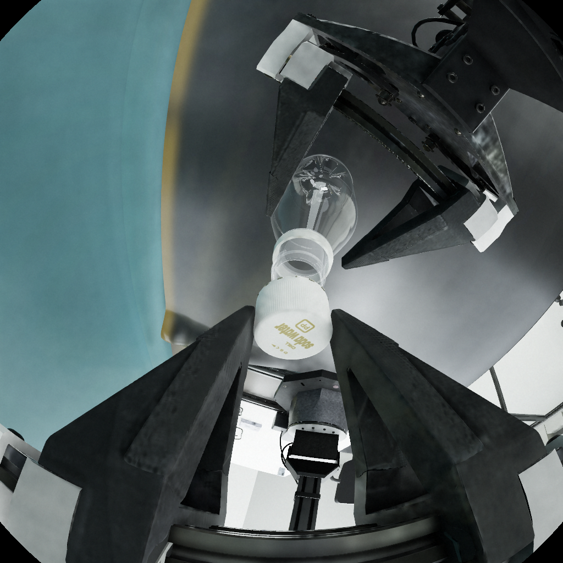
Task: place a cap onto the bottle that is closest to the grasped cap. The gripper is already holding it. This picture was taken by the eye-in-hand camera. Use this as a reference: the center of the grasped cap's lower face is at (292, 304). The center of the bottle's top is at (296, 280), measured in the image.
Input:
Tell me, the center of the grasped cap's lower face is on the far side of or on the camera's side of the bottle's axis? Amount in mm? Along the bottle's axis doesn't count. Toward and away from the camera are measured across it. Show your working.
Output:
Leading end at (292, 304), bottle at (296, 280)
Gap along the axis ≈ 14.1 mm
Pushed straight on, it lands at (297, 284)
Its miss has a component of 3.9 px away from the camera
Scale that way ≈ 1.72 px/mm
Offset = 3.9 / 1.72 = 2.3 mm
Answer: Far side, 2.3 mm
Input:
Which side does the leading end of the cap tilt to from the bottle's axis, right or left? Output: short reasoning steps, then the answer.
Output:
Leading end at (292, 304)
10 mm back along its center line: (292, 321)
If it were straight, that would be at (287, 321)
The difference has a component of 4.7 px right
At about 2.55 px/mm, that's 4.7 / 2.55 = 1.8 mm
Its rear end leans asin(1.8 / 10) = 10° that way, so its leading end points left
Answer: Left
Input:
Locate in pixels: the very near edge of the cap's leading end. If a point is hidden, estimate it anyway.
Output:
(299, 275)
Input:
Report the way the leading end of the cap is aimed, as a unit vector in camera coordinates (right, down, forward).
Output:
[0.01, -0.60, 0.80]
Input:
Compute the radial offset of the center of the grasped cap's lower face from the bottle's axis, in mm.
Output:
2.4 mm
